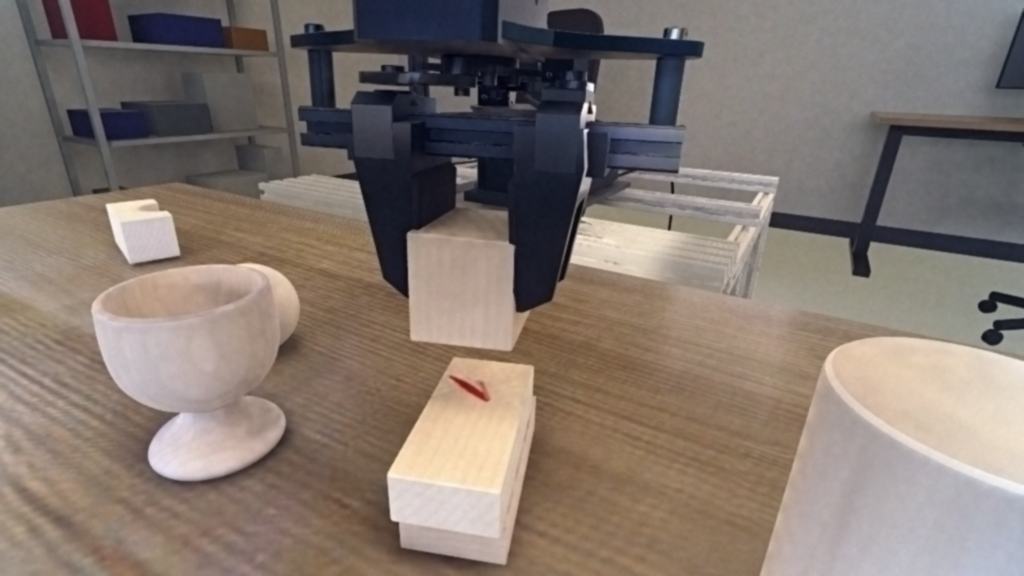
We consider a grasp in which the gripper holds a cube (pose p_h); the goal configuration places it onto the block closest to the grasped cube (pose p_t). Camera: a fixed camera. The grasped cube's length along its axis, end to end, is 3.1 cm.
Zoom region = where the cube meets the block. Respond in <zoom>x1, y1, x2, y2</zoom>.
<zoom>220, 150, 640, 570</zoom>
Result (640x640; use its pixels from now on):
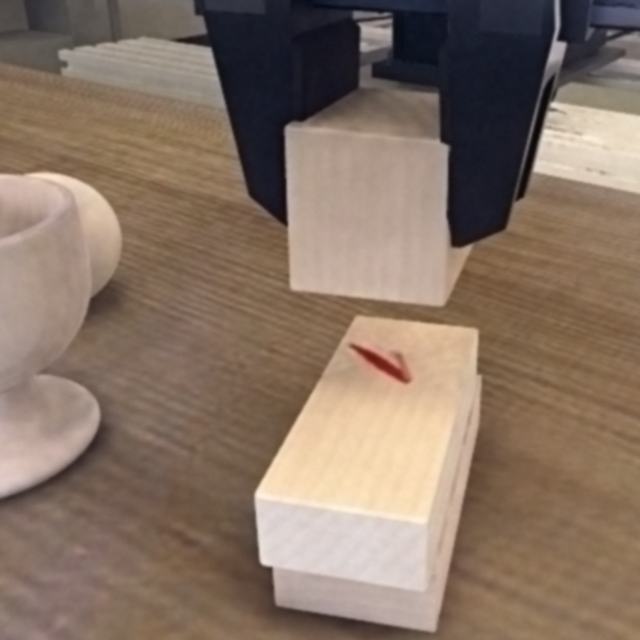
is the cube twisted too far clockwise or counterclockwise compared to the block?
clockwise
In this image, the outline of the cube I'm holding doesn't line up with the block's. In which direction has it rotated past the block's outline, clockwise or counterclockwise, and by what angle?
Clockwise, 3°.
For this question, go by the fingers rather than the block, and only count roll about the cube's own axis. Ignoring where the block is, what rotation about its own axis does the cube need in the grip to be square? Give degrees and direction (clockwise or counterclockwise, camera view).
3° clockwise
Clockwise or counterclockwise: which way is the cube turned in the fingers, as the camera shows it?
counterclockwise
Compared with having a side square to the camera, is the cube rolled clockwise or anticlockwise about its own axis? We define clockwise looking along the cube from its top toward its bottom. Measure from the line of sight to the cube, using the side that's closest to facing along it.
clockwise
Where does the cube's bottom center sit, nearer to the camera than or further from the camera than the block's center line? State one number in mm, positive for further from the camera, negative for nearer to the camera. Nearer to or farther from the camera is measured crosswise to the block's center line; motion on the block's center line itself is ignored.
10.6
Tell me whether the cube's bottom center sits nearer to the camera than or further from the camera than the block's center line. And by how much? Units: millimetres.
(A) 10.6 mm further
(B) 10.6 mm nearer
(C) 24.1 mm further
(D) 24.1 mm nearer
A
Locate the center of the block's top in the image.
(384, 396)
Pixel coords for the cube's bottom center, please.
(388, 265)
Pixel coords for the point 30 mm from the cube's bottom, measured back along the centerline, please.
(388, 115)
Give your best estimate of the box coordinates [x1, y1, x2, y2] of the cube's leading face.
[289, 227, 475, 311]
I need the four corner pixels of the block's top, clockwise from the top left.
(355, 313), (480, 327), (428, 521), (251, 494)
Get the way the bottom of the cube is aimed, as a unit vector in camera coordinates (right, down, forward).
[-0.02, 0.93, 0.38]
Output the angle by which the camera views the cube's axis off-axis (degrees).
64°
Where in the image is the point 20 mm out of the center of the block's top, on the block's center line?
(384, 306)
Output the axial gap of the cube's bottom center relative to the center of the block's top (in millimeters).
23.2 mm
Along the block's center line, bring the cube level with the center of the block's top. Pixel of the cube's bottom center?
(389, 365)
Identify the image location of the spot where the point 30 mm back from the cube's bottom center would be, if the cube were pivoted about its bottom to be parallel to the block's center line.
(388, 115)
